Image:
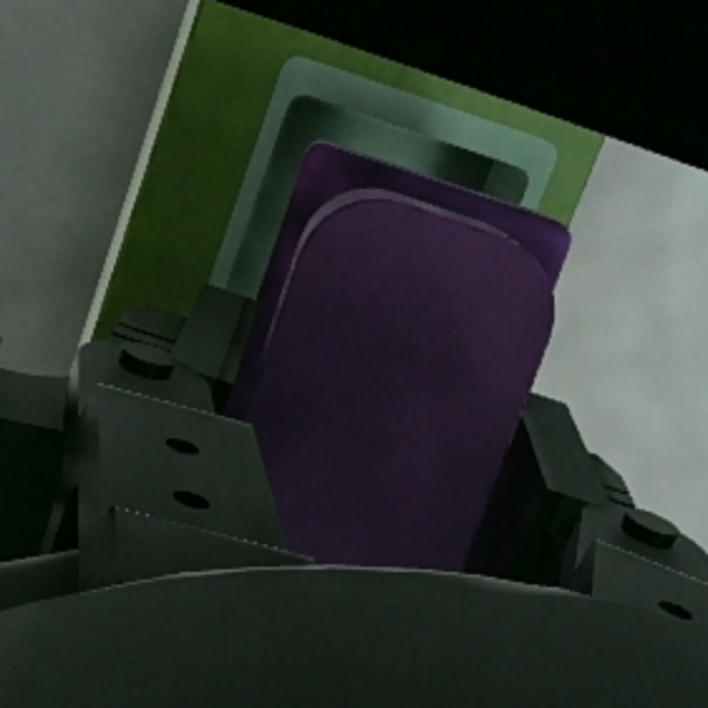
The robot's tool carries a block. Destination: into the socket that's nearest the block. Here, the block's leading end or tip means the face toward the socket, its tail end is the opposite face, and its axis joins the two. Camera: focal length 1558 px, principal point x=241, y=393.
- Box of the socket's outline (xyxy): [142, 90, 533, 593]
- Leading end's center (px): x=347, y=416

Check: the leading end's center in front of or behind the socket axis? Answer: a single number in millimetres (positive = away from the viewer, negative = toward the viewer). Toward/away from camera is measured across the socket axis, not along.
-0.6

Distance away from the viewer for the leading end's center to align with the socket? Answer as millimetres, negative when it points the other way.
0.6
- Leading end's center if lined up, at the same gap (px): x=351, y=419
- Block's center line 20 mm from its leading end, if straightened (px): x=365, y=476
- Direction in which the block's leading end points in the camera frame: [0.04, -0.18, 0.98]
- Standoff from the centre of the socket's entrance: 26.9 mm

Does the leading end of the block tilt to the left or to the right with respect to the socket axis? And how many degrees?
2° right

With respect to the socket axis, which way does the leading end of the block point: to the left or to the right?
Right

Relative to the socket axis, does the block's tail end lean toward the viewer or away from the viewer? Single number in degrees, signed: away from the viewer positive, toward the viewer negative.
-9

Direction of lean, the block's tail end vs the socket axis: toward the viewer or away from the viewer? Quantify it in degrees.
9° toward
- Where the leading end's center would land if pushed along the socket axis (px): x=327, y=352
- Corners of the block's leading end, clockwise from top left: x=310, y=135, x=552, y=216, x=381, y=680, x=153, y=605
